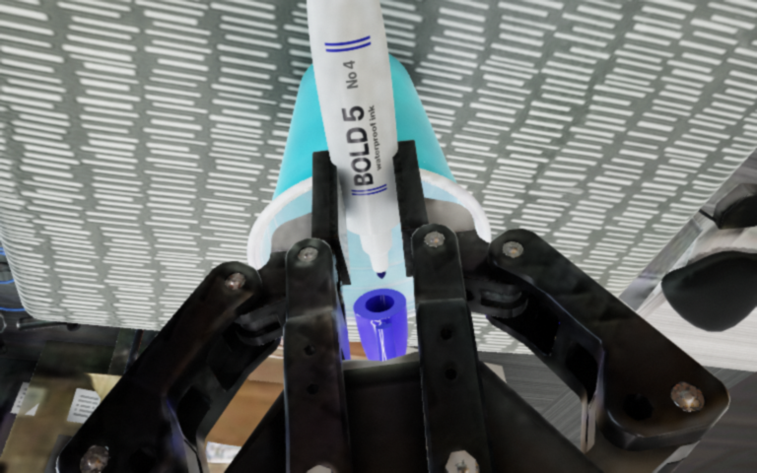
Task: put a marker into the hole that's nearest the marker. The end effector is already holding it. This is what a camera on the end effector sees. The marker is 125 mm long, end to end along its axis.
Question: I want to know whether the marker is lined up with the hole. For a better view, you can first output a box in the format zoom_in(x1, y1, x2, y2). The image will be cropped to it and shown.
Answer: zoom_in(330, 210, 450, 330)
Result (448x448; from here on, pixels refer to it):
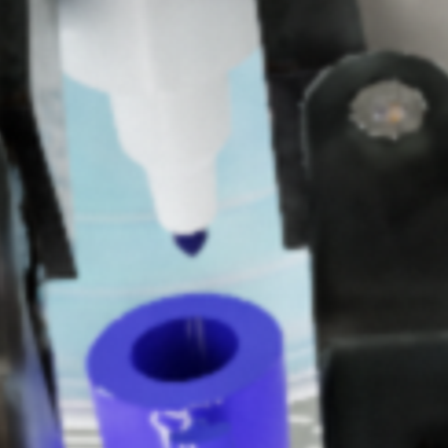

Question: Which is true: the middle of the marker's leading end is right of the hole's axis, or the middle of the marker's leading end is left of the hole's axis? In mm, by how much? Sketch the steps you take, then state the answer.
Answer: Leading end at [193, 255], hole at [184, 350]
Gap along the axis ≈ 16.5 mm
Pushed straight in, it lands at [205, 348]
Its miss has a component of 21.6 px right
Scale that way ≈ 8.88 px/mm
Offset = 21.6 / 8.88 = 2.4 mm
=> Right, 2.4 mm

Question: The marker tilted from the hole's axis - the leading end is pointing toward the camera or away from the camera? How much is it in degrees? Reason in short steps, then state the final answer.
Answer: If it were straight, the marker would be seen about 40° from end-on
It's seen about 33° from end-on
Its back end leans 40 - 33 = 7° toward the camera, so its leading end points away from the camera
=> Away, 7°

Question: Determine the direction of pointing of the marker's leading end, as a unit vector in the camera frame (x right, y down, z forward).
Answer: [0.09, 0.60, 0.80]
